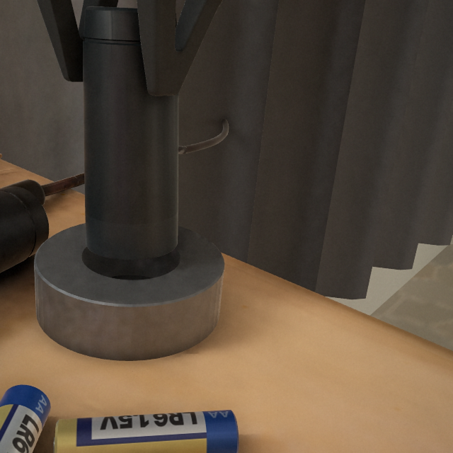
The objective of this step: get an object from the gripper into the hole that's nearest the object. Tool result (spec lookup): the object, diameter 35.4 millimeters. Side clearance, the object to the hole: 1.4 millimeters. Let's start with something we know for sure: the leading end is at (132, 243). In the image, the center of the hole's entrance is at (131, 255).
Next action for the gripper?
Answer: Swing the object's back end 2° right and 6° toward the camera, pivoting on its leading end. Move the object 2.4 mm toward the camera. Then guide it straight in.
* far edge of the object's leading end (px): (132, 228)
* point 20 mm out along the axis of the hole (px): (133, 208)
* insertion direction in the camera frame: [-0.09, 0.91, 0.41]
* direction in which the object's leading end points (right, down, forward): [-0.04, 0.95, 0.32]
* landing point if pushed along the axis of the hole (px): (131, 253)
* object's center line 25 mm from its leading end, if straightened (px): (134, 183)
